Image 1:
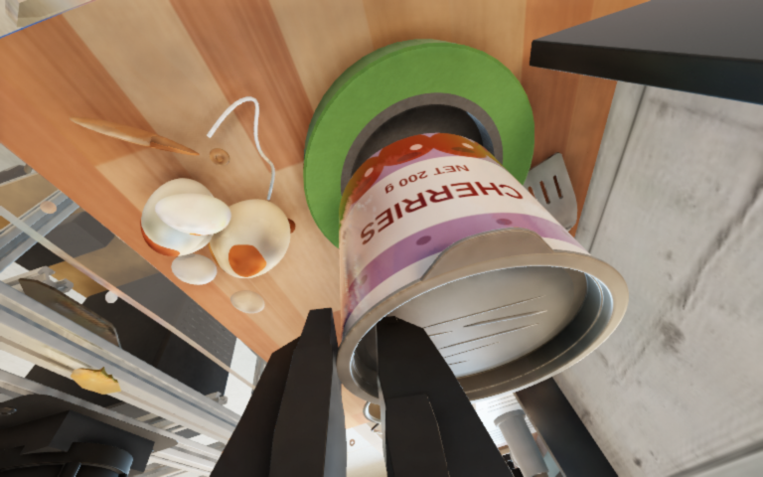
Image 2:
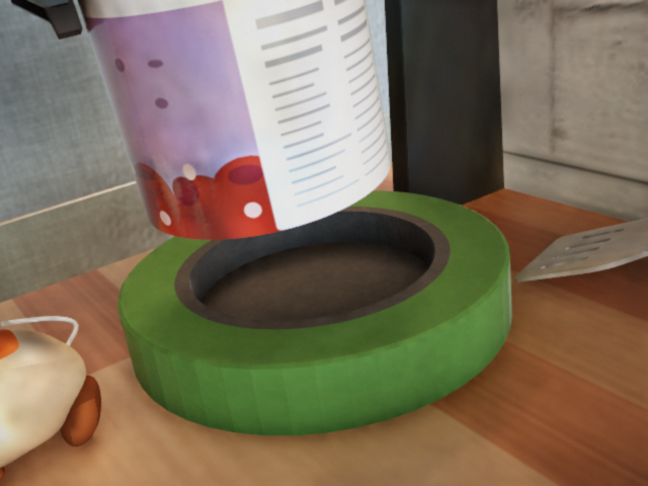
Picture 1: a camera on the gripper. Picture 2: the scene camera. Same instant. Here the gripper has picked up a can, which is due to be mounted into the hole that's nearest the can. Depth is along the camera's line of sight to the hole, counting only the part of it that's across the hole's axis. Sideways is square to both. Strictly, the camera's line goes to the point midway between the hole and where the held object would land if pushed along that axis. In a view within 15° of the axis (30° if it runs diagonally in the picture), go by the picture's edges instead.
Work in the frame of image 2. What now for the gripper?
Tilt the can's tail end 4° right and 3° to the far side, pivoting on its leading end. Move the can 0.79 cm right and 0.22 cm to the far side. Then guide it straight in.

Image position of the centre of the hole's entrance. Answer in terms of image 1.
[423, 184]

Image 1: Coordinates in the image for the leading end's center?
[422, 216]

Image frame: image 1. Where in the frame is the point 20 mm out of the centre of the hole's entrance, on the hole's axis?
[439, 208]

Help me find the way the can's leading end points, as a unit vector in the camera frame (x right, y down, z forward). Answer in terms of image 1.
[-0.12, -0.65, 0.75]

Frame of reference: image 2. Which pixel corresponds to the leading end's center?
[268, 181]

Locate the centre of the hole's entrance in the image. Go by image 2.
[311, 258]

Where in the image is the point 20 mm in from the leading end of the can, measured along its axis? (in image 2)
[250, 105]

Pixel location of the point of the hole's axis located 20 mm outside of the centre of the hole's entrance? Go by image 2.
[300, 188]

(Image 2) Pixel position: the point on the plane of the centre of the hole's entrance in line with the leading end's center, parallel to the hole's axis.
[282, 266]

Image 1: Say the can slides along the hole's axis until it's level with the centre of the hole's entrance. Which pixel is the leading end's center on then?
[406, 186]

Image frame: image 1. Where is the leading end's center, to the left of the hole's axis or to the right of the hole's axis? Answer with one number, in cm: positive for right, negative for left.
-0.71

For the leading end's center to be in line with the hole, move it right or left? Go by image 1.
Right
